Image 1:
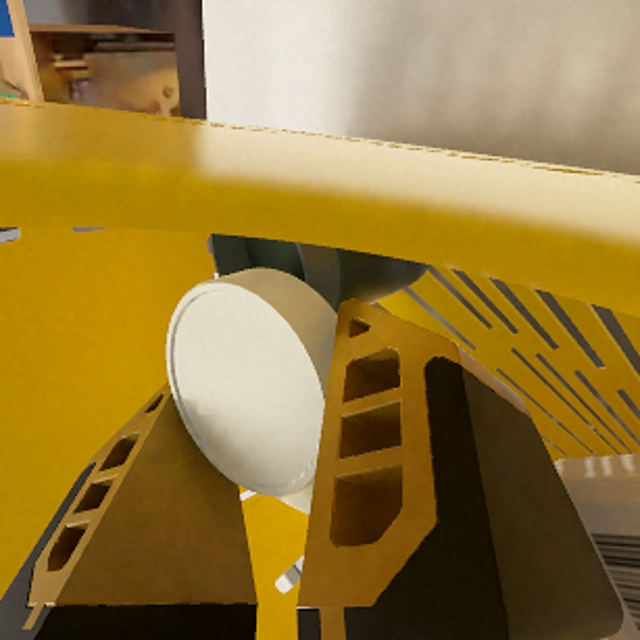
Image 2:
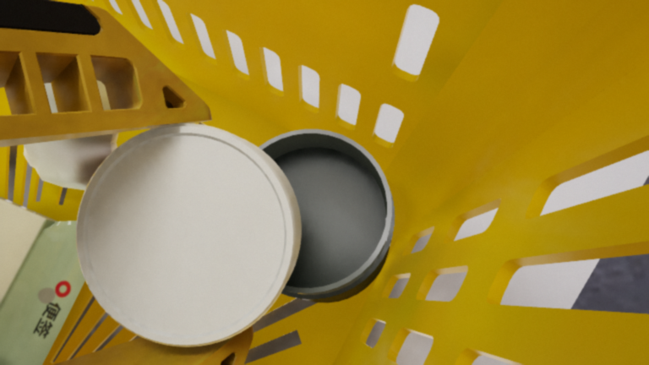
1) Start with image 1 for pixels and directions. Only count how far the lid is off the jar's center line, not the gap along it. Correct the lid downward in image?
No

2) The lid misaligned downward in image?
Yes

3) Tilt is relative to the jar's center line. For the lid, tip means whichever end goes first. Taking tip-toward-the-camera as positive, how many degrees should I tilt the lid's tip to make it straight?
15 degrees

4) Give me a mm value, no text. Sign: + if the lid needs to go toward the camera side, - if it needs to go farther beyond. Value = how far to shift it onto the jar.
-4.1
